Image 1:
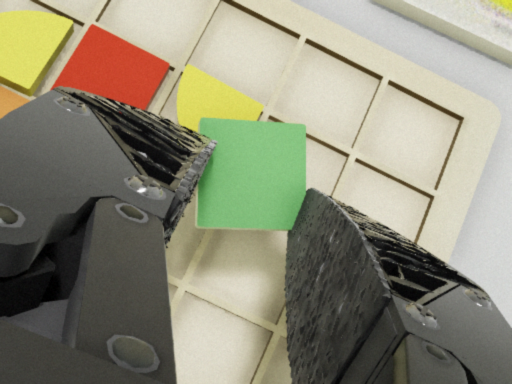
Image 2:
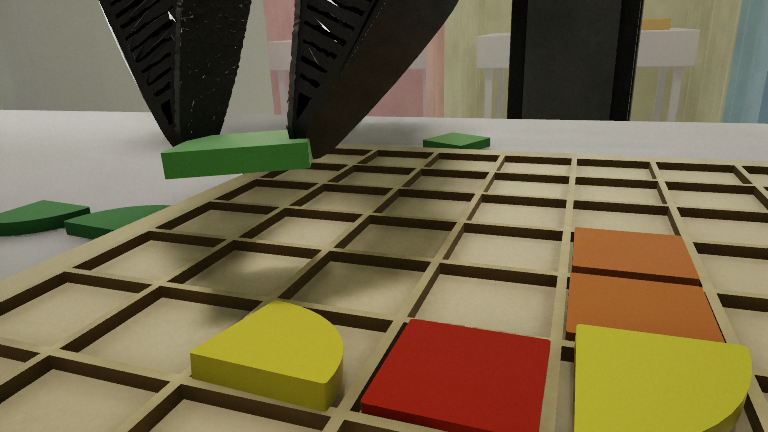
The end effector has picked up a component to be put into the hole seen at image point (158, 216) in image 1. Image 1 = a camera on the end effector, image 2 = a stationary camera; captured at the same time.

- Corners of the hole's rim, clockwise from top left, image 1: (136, 153), (223, 195), (181, 281), (90, 238)

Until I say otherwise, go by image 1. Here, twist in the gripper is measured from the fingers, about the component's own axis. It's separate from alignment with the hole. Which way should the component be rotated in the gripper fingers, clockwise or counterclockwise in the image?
Clockwise

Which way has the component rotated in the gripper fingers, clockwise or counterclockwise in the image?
Counterclockwise
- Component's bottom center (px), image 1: (249, 177)
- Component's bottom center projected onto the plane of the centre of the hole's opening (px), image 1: (232, 202)
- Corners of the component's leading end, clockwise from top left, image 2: (164, 179), (199, 157), (315, 148), (309, 168)

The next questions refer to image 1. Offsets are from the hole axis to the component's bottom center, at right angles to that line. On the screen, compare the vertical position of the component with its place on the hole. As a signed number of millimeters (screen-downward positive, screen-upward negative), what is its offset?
-5 mm

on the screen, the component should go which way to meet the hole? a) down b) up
a
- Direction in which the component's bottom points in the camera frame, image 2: [0.06, 0.96, 0.26]
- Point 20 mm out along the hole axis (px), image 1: (160, 201)

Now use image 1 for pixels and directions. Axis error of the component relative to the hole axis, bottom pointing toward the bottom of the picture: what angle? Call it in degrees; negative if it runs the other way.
-4

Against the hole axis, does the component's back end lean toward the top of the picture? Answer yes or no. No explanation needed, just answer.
No
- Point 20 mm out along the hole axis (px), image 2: (354, 198)
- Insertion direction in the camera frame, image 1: [-0.18, 0.22, 0.96]
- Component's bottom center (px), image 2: (249, 162)
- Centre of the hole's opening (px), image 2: (358, 278)
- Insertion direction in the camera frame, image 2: [0.03, 0.94, 0.33]

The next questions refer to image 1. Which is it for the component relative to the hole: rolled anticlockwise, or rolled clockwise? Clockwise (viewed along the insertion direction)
Anticlockwise
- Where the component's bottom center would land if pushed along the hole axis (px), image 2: (264, 294)
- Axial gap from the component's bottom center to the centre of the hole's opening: 31 mm

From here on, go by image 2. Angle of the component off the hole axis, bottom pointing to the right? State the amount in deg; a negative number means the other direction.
1
